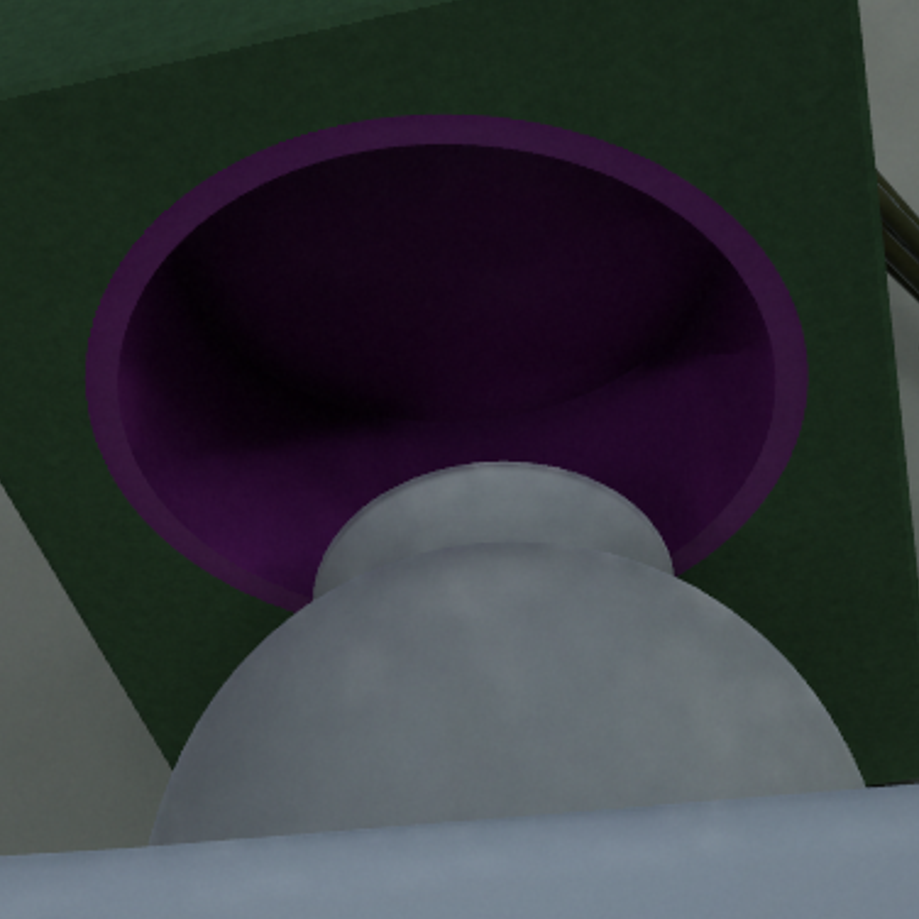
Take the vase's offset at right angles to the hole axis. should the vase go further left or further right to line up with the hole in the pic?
further left

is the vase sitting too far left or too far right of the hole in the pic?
too far right

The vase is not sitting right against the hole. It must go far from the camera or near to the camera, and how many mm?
Near to the camera, by 28.2 mm.

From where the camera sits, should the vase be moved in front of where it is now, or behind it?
in front

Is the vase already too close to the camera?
No

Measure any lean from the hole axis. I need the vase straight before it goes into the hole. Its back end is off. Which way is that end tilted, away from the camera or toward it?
Toward the camera.

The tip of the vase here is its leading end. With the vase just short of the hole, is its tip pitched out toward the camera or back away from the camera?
Back away from the camera
